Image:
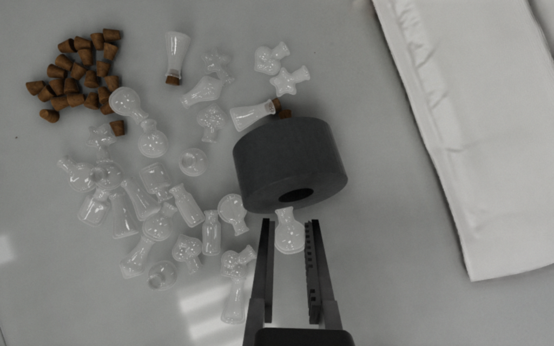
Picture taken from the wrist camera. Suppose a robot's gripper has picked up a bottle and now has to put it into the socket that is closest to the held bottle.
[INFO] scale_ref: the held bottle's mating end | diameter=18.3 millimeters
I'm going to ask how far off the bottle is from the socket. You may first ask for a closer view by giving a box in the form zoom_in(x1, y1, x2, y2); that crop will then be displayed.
zoom_in(220, 160, 330, 270)
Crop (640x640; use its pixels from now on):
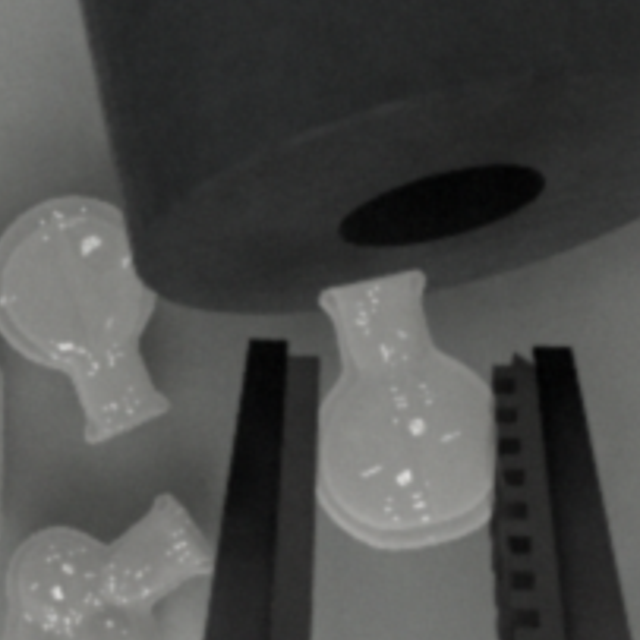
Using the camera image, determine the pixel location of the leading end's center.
[369, 279]
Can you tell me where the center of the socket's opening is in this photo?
[442, 207]
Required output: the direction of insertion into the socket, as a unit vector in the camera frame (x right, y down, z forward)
[-0.23, -0.90, 0.37]
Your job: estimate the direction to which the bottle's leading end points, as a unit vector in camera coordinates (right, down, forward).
[-0.23, -0.97, 0.12]
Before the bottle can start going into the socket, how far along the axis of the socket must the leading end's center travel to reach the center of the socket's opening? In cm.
0.6 cm
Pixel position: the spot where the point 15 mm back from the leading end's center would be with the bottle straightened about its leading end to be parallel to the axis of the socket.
[409, 438]
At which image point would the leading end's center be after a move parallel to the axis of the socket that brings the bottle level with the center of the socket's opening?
[355, 223]
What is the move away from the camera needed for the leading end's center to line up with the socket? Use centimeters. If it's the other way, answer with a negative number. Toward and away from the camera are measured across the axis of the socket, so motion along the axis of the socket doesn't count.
0.2
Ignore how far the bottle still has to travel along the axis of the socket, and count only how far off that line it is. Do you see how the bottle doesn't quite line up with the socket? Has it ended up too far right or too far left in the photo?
It's ended up too far left.
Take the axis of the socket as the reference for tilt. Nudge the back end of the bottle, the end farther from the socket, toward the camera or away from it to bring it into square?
Toward the camera
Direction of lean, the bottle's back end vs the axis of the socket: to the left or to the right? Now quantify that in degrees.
Left, 1.3°
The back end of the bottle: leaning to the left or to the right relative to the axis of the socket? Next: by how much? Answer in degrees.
Left, 1.3°
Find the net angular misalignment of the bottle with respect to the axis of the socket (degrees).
14.7°
